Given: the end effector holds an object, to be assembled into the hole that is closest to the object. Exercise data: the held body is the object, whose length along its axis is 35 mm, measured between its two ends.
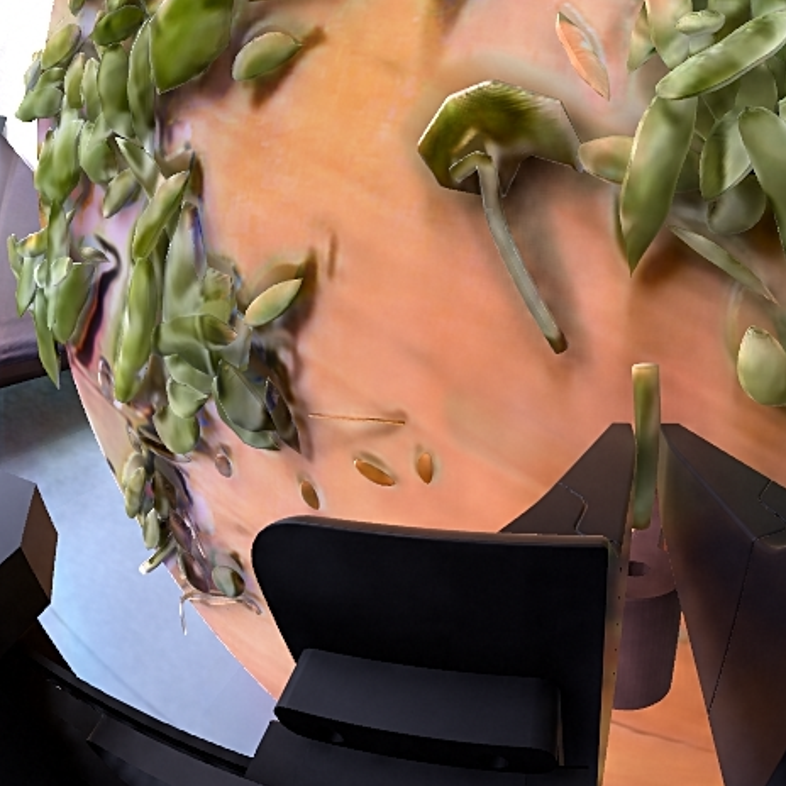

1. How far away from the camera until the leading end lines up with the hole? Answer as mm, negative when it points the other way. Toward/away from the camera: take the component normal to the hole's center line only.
-4.5
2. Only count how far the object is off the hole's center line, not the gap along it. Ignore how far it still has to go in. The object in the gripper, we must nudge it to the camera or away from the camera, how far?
To the camera, 4.5 mm.
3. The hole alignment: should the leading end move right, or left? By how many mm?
left, 0.4 mm
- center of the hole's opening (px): [634, 568]
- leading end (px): [638, 524]
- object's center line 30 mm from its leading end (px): [645, 388]
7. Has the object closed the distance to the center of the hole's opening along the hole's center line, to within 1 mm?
no
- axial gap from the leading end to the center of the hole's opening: 8.4 mm
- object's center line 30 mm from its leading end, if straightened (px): [647, 387]
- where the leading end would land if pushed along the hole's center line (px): [636, 558]
